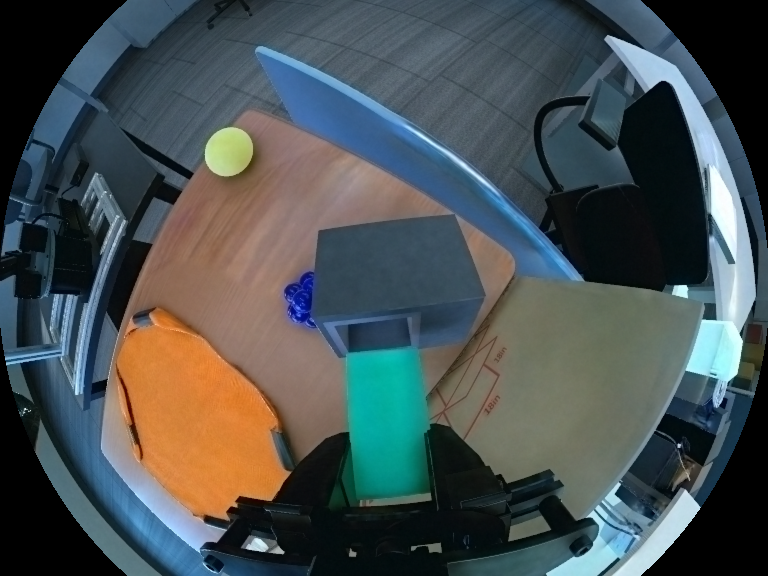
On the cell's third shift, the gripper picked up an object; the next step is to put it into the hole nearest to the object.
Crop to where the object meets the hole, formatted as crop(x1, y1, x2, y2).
crop(230, 250, 530, 550)
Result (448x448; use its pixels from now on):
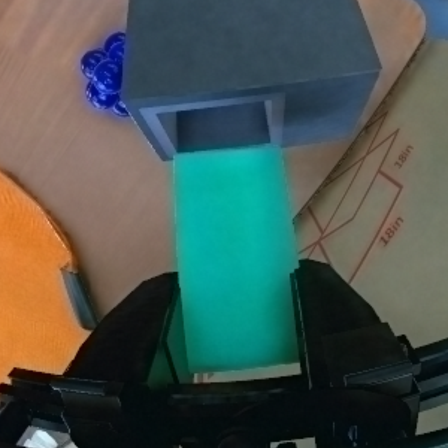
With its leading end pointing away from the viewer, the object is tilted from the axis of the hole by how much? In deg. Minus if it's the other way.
3
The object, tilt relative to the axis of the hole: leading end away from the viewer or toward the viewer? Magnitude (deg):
away, 3°
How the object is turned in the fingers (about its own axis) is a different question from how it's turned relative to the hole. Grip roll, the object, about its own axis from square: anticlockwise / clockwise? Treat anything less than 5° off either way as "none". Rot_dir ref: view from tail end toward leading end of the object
clockwise
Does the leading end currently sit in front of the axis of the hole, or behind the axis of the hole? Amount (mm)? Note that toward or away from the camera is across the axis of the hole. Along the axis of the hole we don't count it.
in front, 6.0 mm
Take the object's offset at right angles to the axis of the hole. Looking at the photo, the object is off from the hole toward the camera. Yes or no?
Yes
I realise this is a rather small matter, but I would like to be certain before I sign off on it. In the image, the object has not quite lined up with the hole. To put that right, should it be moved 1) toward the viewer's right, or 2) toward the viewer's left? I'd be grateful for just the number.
2
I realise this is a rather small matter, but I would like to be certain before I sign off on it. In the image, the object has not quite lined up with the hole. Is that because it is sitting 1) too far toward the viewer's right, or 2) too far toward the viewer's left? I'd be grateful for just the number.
1
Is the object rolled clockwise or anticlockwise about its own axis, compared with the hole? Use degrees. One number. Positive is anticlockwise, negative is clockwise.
-5
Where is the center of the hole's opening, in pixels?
[218, 130]
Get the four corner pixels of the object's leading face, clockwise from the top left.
[173, 152], [280, 144], [270, 179], [183, 186]
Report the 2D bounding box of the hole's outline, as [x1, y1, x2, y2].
[155, 100, 271, 153]
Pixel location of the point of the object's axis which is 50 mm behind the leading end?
[243, 330]
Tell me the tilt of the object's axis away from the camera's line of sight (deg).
68°
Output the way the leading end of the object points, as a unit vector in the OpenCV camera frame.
[-0.09, -0.79, 0.61]
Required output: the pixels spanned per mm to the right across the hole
2.9
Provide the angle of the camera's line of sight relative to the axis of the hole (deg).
66°
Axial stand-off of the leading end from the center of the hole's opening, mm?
16.0 mm
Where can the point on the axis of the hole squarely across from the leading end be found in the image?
[222, 174]
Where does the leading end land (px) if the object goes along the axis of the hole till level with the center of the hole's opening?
[223, 122]
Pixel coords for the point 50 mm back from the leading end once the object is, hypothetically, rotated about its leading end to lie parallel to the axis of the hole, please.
[243, 329]
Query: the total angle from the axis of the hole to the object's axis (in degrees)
3°
